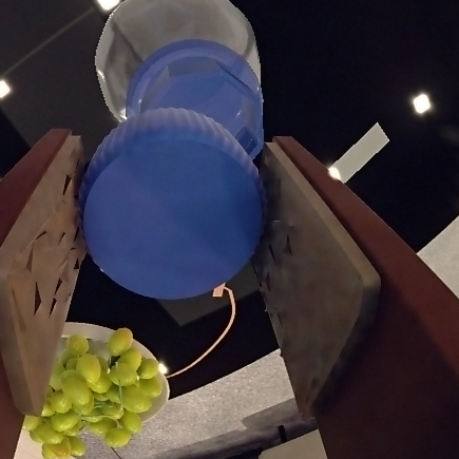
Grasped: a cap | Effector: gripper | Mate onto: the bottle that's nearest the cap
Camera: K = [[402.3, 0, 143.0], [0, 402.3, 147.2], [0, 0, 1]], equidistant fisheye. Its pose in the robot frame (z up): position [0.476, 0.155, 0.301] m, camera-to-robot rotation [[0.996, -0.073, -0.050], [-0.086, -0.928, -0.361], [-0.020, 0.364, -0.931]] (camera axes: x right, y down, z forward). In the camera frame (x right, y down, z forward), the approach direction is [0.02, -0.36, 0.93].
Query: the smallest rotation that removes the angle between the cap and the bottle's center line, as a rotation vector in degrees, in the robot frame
[6, -1, 0]

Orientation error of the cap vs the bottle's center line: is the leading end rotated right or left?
Left

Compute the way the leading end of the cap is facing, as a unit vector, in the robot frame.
[-0.01, -0.10, -1.00]

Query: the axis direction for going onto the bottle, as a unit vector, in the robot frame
[0.00, 0.00, -1.00]

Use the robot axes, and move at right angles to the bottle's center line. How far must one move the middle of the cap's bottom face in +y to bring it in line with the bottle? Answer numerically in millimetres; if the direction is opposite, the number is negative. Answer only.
8.5

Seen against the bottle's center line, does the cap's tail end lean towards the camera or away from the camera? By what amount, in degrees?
6° towards

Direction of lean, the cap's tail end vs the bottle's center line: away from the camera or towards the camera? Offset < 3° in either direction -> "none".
Towards

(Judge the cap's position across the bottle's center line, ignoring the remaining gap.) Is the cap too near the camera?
No
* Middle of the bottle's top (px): [203, 132]
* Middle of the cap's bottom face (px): [169, 188]
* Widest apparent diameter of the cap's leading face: 161 px
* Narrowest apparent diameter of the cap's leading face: 150 px
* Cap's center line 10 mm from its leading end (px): [171, 210]
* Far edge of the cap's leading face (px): [184, 256]
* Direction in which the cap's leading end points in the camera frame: [0.02, -0.27, 0.96]
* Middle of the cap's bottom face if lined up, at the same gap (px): [207, 142]
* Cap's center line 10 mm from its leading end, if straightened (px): [171, 215]
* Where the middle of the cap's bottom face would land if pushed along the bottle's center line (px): [168, 175]
